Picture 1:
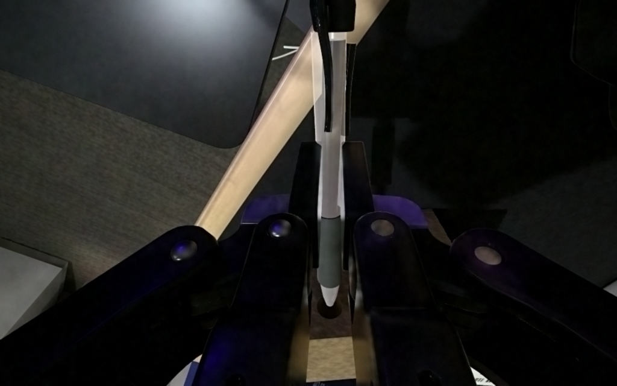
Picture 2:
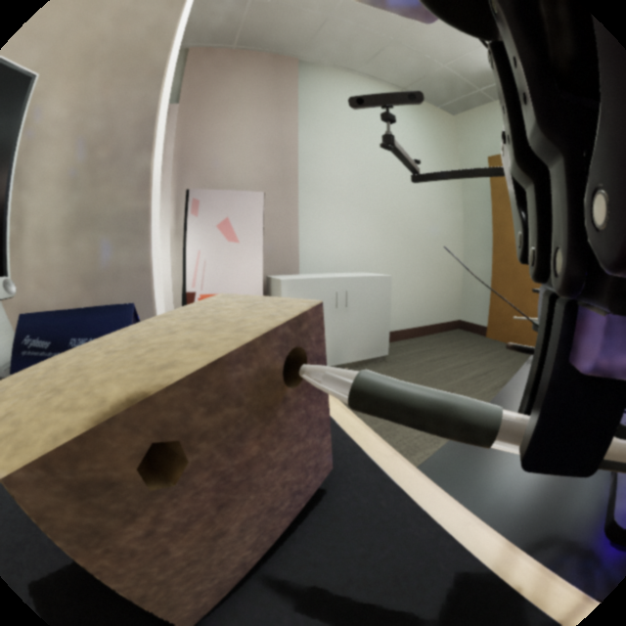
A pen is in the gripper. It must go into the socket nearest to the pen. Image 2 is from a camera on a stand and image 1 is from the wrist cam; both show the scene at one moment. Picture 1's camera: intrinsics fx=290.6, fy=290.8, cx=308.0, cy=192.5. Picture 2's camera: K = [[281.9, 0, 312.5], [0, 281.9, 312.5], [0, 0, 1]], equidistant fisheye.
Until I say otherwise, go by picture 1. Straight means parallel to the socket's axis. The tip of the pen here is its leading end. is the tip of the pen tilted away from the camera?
no
